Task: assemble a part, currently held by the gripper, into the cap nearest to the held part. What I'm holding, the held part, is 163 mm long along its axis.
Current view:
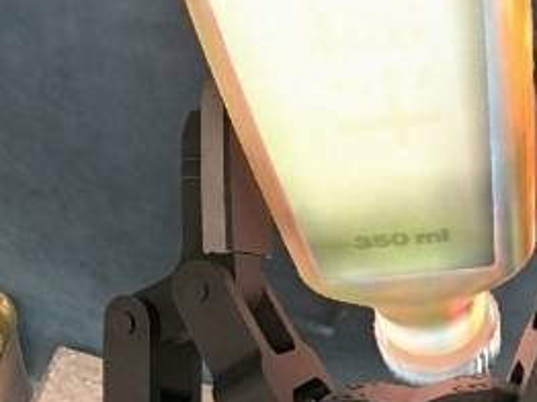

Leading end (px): (432, 310)
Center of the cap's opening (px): (435, 318)
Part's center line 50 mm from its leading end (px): (408, 201)
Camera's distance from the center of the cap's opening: 18.6 cm
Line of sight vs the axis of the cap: 36°
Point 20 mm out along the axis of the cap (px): (427, 279)
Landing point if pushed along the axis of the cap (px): (434, 318)
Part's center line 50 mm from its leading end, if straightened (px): (408, 195)
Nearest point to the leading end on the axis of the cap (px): (434, 310)
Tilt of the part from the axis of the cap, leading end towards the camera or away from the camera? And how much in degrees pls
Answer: Away, 3°
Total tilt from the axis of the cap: 3°
